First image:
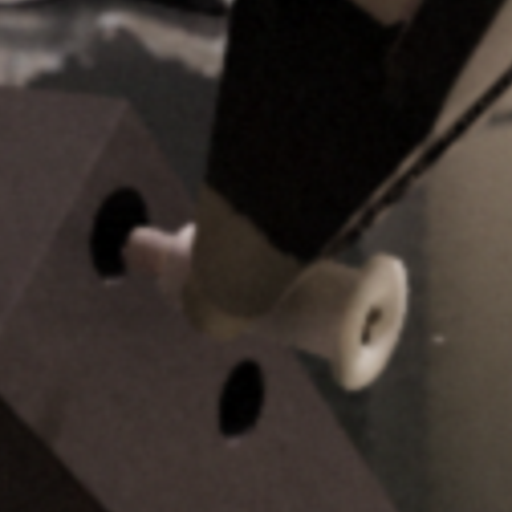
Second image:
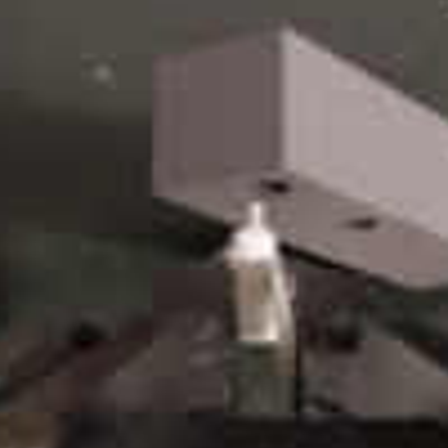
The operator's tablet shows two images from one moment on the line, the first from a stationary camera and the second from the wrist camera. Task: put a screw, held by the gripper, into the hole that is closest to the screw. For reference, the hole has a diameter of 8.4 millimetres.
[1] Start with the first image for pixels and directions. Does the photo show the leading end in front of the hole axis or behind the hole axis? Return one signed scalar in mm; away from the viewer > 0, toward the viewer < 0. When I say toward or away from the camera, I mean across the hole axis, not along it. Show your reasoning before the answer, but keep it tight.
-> The first image: leading end at (132, 246), hole at (120, 235)
The second image: leading end at (252, 202), hole at (265, 188)
Let g be the gap along the axis, d the offset away from the first image's camera, and s the offset downward in the first image
s ≈ 0.8 mm
In the first image it looks 1.1 mm out along the axis: 0.82 g + 0.57 d = 1.1
In the second image it looks -2.1 mm across the axis (right is positive): 0.9 d - 0.43 s = -2.1
Solving: g = 2.7 mm, d = -2.0 mm
So: -2.0
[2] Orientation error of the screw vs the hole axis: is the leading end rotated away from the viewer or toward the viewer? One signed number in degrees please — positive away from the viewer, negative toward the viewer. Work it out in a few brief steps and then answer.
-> If it were straight, the screw would be seen about 56° from end-on
It's seen about 60° from end-on
Its back end leans 60 - 56 = 4° away from the viewer, so its leading end points toward the viewer
So: -4
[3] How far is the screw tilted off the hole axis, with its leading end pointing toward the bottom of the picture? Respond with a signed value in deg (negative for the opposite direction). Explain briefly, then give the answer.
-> Leading end at (132, 246)
20 mm back along its center line: (339, 313)
If it were straight, that would be at (340, 278)
The difference has a component of 34.3 px toward the bottom of the picture
At about 12.54 px/mm, that's 34.3 / 12.54 = 2.7 mm
Its back end leans asin(2.7 / 20) = 8° that way, so its leading end points toward the top of the picture
So: -8
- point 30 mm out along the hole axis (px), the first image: (433, 283)
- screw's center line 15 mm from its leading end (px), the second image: (251, 290)
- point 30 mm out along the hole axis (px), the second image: (263, 361)
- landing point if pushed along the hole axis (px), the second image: (252, 187)
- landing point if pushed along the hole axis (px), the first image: (105, 242)
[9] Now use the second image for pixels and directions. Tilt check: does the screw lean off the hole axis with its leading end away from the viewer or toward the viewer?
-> toward
